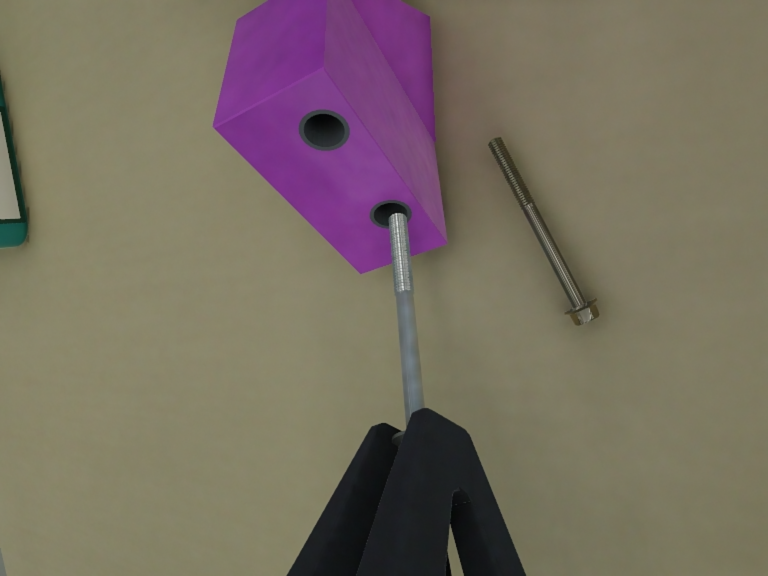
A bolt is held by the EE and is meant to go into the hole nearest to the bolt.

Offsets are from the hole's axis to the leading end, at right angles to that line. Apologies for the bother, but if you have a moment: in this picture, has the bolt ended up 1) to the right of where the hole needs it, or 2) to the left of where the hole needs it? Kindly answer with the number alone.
1
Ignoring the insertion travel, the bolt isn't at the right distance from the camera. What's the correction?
Move it farther from the camera.
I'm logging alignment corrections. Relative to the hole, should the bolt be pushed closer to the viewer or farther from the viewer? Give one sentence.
It should be pushed farther from the viewer.
